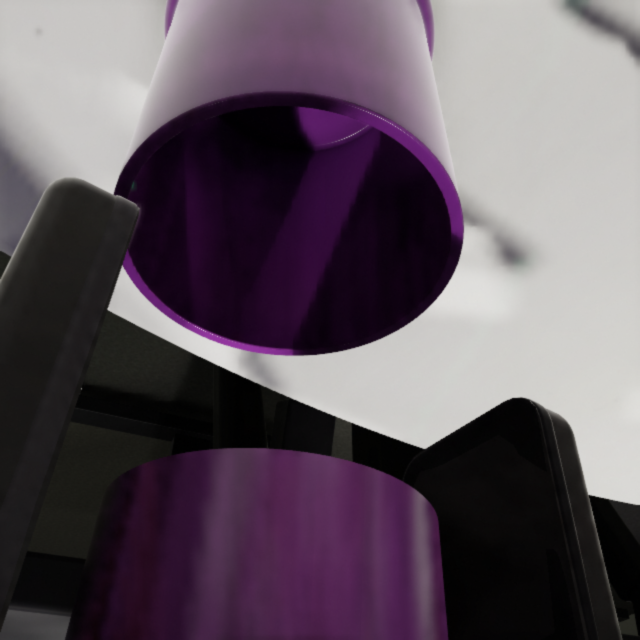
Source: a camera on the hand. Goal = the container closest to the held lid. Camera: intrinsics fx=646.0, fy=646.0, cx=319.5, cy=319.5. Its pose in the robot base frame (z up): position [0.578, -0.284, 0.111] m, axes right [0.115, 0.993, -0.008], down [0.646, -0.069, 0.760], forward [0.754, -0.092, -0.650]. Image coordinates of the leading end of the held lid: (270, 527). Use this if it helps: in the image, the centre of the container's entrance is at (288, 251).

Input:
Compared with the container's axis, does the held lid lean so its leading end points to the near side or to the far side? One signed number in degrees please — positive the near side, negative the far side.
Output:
+1
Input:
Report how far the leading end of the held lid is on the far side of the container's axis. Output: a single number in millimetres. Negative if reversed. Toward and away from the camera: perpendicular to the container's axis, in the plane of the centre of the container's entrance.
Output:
0.0
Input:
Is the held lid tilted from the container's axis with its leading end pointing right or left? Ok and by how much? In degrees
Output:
1° right
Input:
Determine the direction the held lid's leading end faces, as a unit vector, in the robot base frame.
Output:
[-0.02, 0.03, -1.00]
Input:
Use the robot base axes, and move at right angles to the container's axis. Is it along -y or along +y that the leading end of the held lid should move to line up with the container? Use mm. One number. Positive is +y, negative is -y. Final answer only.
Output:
+0.1
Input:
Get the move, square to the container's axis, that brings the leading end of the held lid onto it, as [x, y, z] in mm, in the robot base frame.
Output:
[0.1, 0.1, 0.0]
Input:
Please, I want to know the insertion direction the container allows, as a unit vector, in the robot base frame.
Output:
[0.00, 0.00, -1.00]
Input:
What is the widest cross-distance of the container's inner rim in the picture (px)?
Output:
327
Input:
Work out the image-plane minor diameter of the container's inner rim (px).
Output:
241
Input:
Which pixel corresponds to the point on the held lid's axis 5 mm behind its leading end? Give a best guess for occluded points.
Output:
(265, 586)
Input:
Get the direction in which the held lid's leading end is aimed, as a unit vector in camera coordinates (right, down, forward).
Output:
[0.03, -0.77, 0.63]
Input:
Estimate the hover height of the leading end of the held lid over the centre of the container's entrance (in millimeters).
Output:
35.1
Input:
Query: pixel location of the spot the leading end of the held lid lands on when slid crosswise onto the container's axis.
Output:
(272, 528)
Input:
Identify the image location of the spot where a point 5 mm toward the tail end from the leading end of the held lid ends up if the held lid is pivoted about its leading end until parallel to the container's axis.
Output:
(267, 586)
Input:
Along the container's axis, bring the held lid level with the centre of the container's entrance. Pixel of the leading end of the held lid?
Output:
(287, 250)
